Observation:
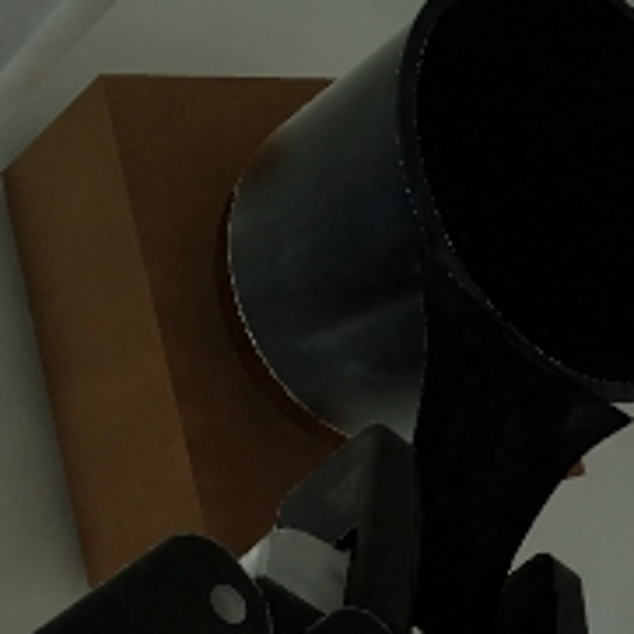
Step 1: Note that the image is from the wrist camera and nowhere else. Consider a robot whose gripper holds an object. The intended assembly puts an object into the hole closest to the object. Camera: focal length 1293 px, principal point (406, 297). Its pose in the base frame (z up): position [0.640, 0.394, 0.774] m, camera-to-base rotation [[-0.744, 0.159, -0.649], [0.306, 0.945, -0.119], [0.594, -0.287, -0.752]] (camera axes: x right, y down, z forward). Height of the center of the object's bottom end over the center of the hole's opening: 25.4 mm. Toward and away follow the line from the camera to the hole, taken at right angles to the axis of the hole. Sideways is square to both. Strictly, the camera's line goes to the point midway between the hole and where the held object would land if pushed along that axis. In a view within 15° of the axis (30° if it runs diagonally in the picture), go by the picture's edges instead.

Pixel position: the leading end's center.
(377, 277)
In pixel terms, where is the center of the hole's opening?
(361, 291)
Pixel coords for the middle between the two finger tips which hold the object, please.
(431, 534)
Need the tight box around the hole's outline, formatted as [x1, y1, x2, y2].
[214, 137, 488, 455]
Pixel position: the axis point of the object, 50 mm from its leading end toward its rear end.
(547, 192)
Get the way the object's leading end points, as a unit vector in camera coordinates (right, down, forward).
[-0.59, 0.28, 0.75]
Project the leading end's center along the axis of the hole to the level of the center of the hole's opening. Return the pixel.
(309, 313)
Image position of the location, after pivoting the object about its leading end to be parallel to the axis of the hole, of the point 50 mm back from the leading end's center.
(547, 190)
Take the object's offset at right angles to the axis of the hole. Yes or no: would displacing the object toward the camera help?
No
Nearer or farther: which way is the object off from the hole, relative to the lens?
Nearer
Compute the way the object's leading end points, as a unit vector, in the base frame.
[0.00, -0.01, -1.00]
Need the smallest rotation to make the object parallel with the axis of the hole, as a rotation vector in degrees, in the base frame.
[0, 0, 0]
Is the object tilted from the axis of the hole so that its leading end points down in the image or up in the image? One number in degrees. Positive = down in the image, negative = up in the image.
0
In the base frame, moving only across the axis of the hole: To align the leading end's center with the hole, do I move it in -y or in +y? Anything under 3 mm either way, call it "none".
none
